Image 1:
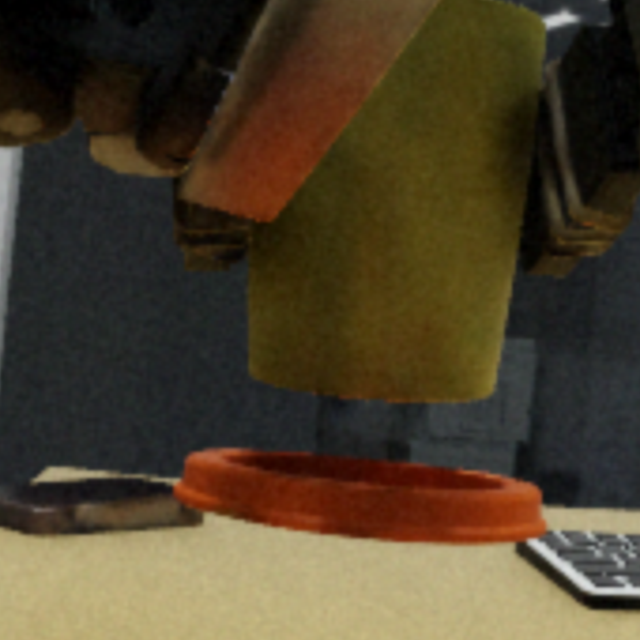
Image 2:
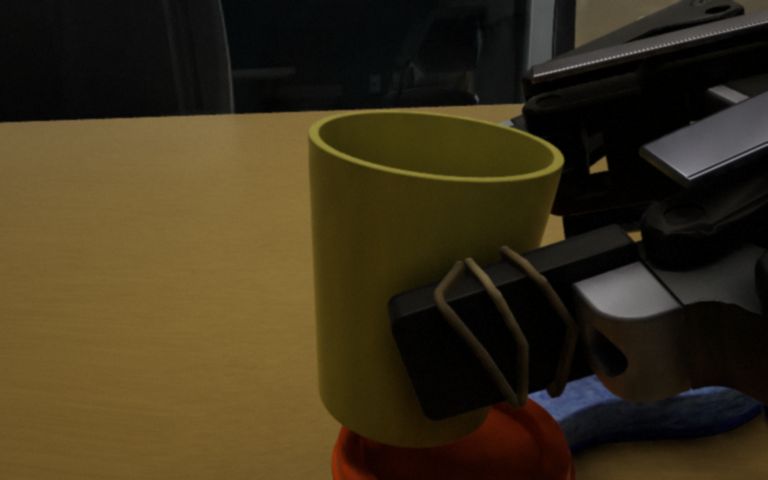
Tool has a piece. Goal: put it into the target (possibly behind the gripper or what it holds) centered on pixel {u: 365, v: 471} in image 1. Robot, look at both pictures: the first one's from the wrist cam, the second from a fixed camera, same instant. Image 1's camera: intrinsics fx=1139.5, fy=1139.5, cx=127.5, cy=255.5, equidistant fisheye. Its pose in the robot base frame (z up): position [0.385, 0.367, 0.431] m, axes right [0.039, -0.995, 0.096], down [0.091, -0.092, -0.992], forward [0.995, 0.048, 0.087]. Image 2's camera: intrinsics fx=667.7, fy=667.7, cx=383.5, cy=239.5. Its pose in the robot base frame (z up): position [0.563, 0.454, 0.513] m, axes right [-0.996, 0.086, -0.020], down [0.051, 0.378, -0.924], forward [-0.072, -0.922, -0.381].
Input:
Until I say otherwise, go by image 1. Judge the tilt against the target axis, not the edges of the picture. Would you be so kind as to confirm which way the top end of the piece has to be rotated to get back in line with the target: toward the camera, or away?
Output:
Away
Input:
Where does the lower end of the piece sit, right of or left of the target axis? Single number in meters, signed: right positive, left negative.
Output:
-0.0004
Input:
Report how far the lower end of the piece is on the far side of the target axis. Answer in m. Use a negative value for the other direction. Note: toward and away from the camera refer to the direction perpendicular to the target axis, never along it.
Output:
0.0100
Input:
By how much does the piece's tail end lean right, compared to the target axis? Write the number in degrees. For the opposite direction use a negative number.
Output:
0
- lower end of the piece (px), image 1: (370, 384)
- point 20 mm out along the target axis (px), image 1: (378, 327)
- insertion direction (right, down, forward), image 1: [-0.10, 0.99, -0.09]
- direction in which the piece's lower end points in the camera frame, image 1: [-0.07, 1.00, 0.02]
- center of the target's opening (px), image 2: (451, 437)
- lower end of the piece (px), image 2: (404, 390)
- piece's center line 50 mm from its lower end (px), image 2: (432, 160)
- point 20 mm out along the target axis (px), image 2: (453, 358)
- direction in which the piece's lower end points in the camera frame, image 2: [-0.09, 0.92, 0.39]
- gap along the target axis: 0.0119 m
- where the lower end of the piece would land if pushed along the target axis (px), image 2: (405, 437)
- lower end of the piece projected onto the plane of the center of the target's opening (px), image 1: (362, 465)
